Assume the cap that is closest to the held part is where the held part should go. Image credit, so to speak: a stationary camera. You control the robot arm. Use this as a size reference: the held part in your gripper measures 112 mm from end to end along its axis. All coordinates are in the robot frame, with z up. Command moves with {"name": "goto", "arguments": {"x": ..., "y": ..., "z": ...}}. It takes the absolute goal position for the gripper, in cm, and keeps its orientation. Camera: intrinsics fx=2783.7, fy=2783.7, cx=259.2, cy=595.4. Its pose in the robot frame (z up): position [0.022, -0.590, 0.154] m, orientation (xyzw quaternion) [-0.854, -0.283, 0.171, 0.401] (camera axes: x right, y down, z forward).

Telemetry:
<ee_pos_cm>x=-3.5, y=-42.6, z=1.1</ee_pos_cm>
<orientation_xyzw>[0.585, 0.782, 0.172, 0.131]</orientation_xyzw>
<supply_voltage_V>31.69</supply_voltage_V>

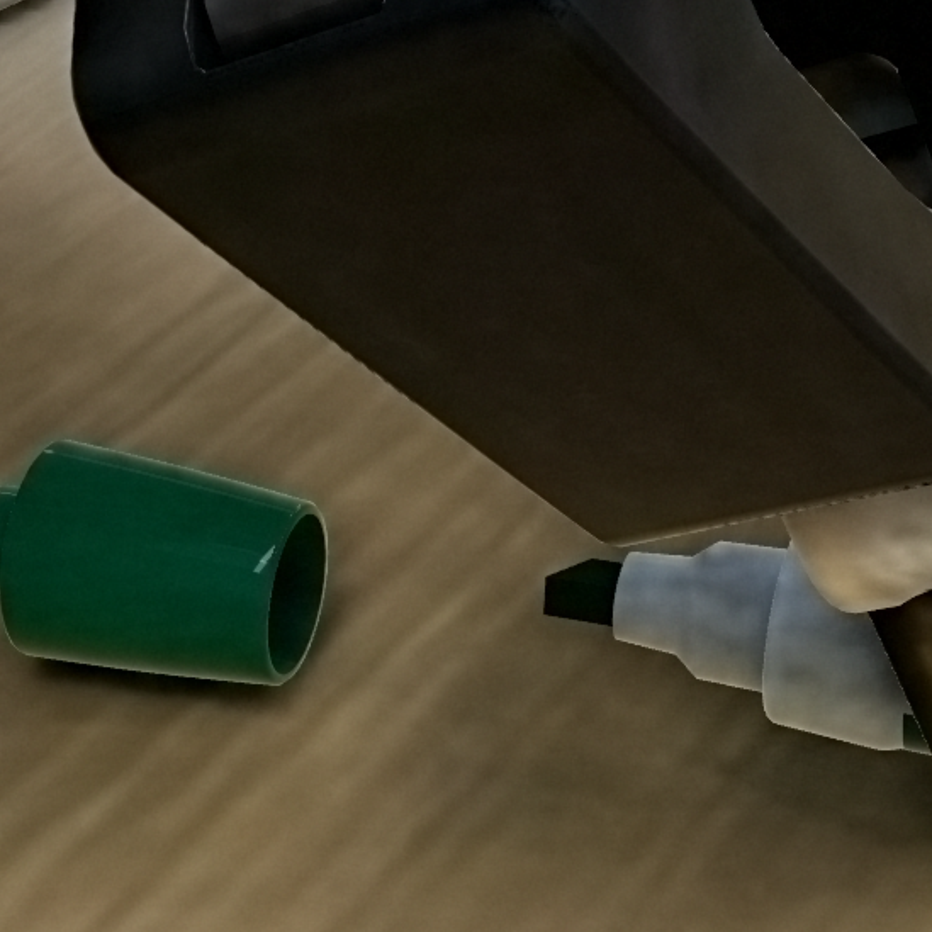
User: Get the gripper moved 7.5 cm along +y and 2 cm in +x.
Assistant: {"name": "goto", "arguments": {"x": -1.5, "y": -35.1, "z": 1.1}}
